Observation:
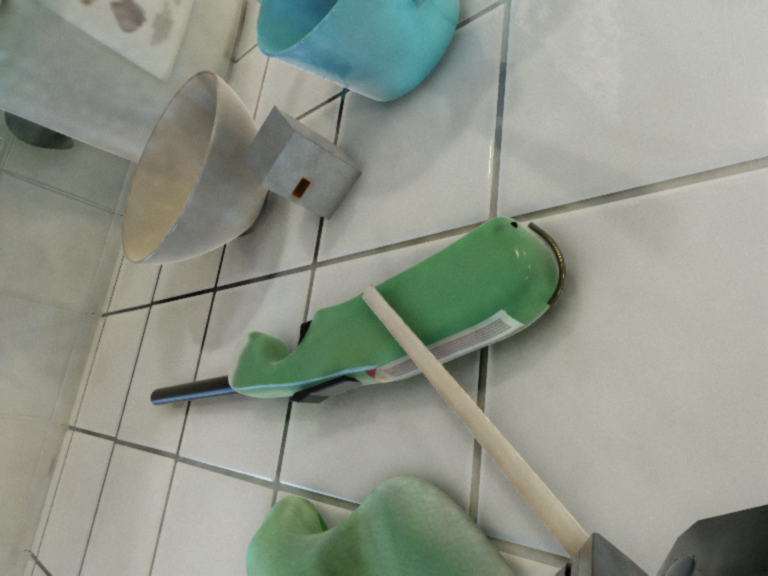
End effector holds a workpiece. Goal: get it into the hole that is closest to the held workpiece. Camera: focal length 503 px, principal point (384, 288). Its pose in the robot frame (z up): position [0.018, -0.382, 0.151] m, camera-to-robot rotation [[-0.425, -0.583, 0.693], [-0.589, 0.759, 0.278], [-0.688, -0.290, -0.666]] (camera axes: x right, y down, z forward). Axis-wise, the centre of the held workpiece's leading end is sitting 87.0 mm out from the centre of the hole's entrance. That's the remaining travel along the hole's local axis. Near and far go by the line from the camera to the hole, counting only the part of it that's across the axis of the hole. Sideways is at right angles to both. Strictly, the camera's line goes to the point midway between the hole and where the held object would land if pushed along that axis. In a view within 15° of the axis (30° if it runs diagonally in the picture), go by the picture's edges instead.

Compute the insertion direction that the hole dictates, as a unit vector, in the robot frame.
[1.00, 0.00, 0.00]

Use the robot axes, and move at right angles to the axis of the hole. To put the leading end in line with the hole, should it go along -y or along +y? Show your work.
Move right ≈ 2.0 mm, along [0.00, -0.91, -0.42]
Move to the far side ≈ -0.1 mm, along [0.00, 0.42, -0.91]
y: 2.0 × -0.91 + -0.1 × 0.42 = -1.9 mm
=> -y

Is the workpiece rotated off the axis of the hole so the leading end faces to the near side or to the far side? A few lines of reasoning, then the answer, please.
If it were straight, the workpiece would be seen about 45° from end-on
It's seen about 39° from end-on
Its rear end leans 45 - 39 = 6° to the near side, so its leading end points to the far side
=> far side

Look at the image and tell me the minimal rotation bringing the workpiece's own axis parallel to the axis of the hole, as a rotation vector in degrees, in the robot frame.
[0, -4, -6]

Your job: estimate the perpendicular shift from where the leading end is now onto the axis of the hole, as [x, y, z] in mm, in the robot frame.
[0.0, -1.8, -0.8]

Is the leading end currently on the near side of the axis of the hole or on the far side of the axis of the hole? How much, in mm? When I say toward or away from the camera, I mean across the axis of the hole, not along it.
far side, 0.1 mm

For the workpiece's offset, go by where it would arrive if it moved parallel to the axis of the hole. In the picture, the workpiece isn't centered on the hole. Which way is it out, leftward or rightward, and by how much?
Leftward, 2.0 mm

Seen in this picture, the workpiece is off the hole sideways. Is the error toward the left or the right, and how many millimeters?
Toward the left, 2.0 mm

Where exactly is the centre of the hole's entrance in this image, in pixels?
(301, 188)

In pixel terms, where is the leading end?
(366, 290)

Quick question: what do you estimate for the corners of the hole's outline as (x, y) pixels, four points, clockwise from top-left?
(302, 177), (310, 182), (300, 198), (291, 194)

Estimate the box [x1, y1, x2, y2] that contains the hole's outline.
[291, 177, 310, 198]

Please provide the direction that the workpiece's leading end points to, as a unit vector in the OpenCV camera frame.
[-0.43, -0.48, 0.76]

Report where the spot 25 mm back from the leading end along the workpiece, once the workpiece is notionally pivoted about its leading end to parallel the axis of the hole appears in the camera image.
(395, 332)

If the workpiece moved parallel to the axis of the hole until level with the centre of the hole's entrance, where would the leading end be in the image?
(298, 190)
